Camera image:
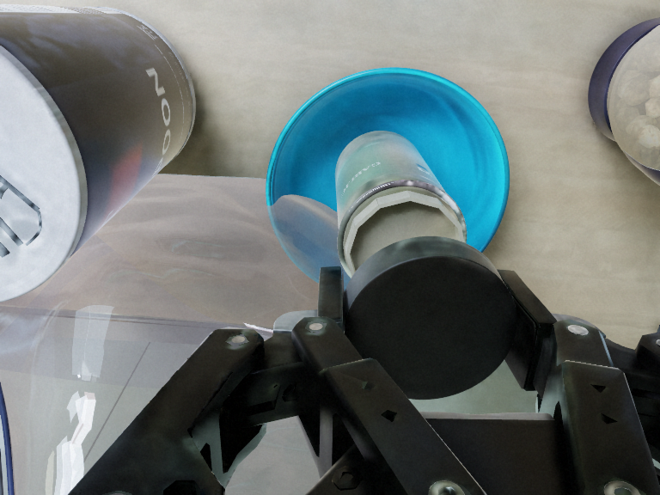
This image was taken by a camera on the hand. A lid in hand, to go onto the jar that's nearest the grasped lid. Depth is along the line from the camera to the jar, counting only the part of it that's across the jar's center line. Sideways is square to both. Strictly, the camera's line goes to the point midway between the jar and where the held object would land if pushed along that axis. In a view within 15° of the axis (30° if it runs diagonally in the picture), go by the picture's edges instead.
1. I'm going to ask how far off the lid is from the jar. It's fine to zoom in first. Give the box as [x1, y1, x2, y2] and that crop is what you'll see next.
[270, 110, 580, 420]
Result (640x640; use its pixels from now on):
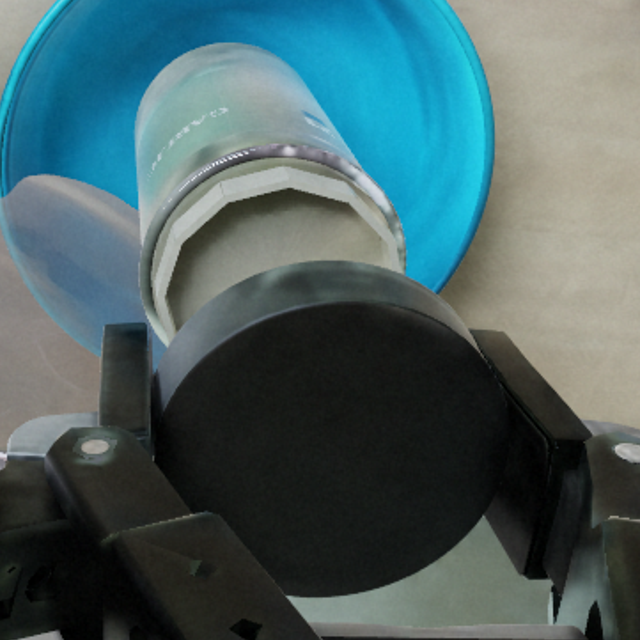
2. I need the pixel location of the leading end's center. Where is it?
[315, 412]
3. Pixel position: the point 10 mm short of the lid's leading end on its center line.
[328, 451]
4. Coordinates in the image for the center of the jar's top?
[280, 297]
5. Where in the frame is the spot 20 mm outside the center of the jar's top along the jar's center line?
[299, 352]
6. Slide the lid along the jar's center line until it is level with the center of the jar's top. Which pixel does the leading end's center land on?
[281, 311]
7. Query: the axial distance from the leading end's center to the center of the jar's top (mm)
33.9 mm
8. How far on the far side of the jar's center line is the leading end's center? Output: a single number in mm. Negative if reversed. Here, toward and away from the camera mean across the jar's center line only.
+2.5
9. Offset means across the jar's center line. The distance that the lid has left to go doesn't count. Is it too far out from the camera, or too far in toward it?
Too far out from the camera, 2.5 mm.
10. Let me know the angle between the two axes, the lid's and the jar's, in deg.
0°
